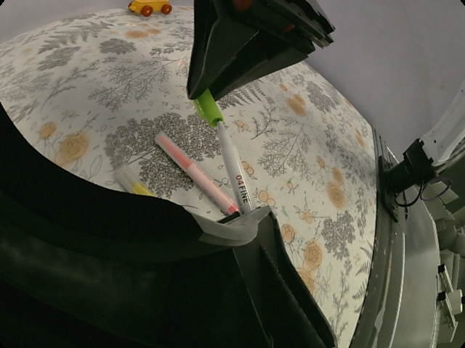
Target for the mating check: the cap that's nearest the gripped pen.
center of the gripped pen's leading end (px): [218, 118]
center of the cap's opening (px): [216, 122]
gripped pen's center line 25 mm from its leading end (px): [228, 150]
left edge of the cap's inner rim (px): [211, 124]
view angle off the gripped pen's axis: 57.0 deg

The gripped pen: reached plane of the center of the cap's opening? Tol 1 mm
yes
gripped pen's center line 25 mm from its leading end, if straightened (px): [233, 148]
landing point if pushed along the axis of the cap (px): [217, 117]

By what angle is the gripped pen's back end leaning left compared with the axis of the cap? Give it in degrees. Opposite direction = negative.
7.3

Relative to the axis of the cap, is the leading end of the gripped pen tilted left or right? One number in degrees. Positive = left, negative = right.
-7.3

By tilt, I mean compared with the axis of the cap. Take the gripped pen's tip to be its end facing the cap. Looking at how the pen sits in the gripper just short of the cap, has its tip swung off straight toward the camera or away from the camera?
Its tip has swung 2.1° toward the camera.

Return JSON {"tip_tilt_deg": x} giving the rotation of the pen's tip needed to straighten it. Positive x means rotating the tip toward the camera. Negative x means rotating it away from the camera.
{"tip_tilt_deg": -2.1}
